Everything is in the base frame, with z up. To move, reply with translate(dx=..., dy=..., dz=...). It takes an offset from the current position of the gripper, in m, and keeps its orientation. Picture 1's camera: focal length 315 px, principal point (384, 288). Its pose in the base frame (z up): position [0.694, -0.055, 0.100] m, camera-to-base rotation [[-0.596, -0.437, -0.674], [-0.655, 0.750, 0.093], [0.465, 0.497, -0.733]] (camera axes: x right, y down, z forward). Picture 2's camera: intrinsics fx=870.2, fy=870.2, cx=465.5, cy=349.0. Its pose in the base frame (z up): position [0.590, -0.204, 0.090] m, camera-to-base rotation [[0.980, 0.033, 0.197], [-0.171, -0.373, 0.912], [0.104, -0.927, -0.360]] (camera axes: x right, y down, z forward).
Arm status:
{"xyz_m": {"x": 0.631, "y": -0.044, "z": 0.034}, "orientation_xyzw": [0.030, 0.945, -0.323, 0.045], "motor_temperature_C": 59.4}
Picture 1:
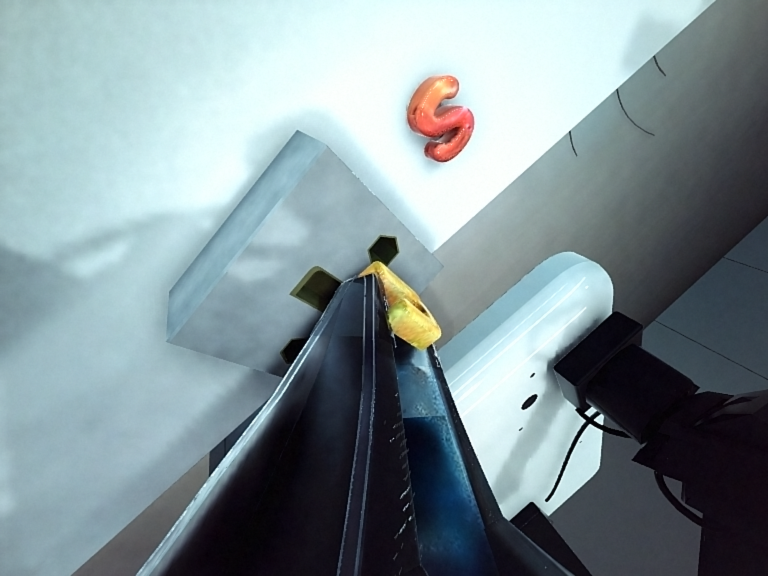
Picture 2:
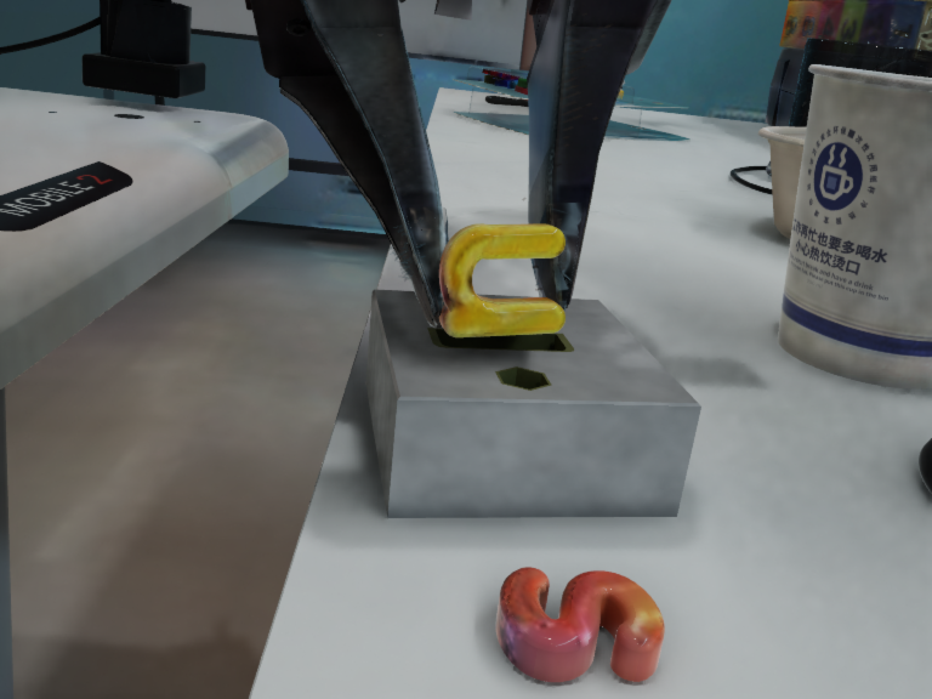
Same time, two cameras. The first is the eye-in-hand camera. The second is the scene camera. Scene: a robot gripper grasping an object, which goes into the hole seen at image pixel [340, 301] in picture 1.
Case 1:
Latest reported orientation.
[0.030, 0.945, -0.323, 0.045]

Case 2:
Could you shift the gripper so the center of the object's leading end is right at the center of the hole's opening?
translate(dx=0.004, dy=0.014, dz=-0.007)
